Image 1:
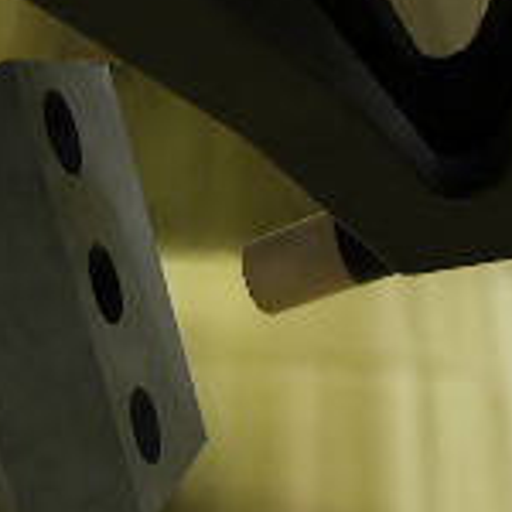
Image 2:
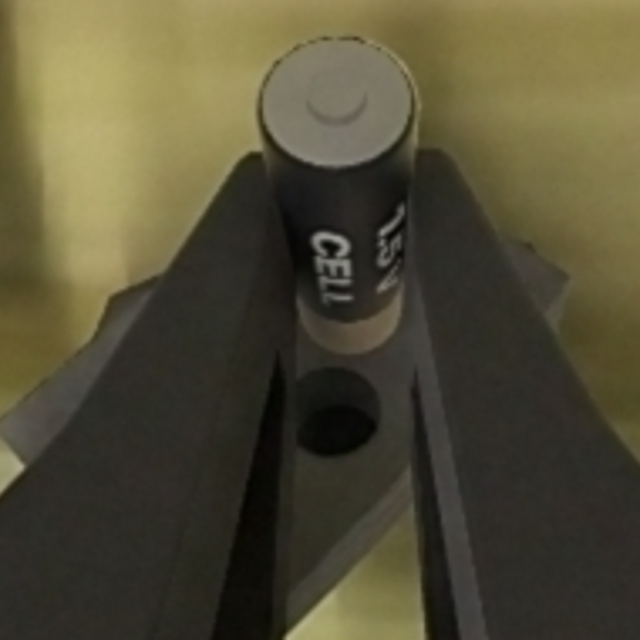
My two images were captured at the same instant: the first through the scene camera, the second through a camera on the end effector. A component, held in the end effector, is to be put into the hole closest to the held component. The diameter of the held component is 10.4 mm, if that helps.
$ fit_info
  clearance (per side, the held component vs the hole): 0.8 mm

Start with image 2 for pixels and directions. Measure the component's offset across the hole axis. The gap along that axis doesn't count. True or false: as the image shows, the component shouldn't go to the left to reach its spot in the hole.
False
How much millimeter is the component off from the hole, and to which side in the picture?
4.0 mm to the right
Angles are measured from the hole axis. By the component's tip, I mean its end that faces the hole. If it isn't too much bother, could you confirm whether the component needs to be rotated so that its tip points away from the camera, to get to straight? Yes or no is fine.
No
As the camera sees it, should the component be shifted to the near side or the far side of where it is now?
the near side
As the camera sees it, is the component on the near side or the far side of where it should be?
the far side
